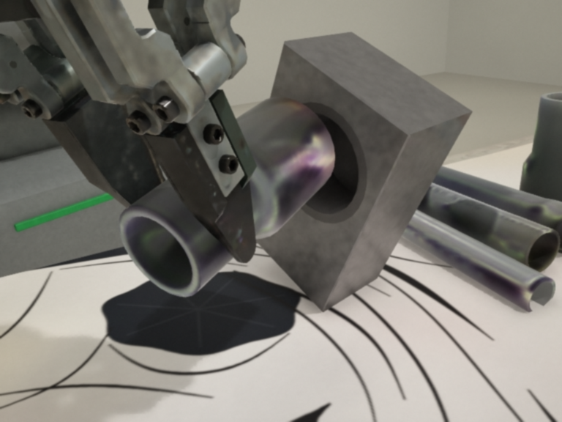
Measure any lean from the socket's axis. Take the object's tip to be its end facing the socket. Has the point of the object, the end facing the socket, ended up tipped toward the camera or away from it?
Away from it
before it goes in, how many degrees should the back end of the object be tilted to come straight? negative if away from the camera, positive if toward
-9°
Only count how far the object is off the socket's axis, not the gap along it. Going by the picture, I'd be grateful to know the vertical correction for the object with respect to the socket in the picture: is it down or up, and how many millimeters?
Down, 12 mm
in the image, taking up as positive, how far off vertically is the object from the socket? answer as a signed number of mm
+12 mm
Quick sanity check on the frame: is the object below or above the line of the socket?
Above
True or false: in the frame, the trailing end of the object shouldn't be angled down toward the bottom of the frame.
True
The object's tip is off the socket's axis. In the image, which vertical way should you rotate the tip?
Down
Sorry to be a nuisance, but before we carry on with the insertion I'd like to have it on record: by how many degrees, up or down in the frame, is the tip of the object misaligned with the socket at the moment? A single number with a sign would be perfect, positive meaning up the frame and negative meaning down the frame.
+15°
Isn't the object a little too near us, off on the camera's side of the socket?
Yes
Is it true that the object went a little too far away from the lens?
No
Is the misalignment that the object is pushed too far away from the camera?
No
